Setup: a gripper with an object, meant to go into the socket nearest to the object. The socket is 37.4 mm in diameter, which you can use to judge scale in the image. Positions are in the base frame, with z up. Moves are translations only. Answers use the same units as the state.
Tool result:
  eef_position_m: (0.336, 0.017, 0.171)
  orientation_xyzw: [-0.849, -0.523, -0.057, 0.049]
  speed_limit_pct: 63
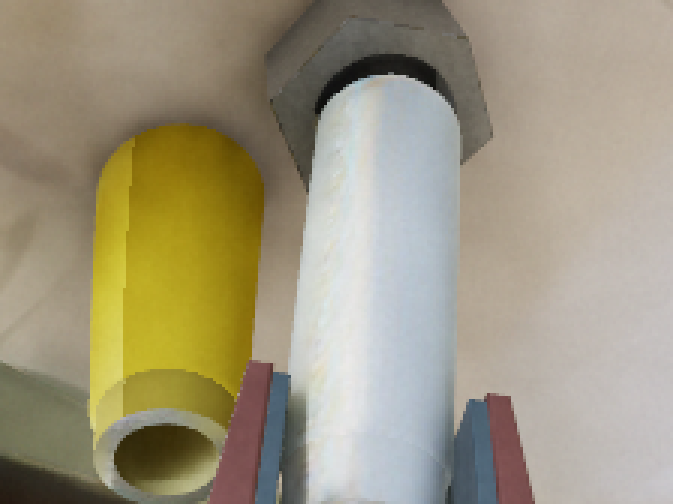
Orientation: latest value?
[-0.849, -0.523, -0.057, 0.049]
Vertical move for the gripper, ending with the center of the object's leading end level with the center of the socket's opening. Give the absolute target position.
(0.336, 0.017, 0.166)
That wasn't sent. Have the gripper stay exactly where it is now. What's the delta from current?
(0.000, 0.000, 0.000)
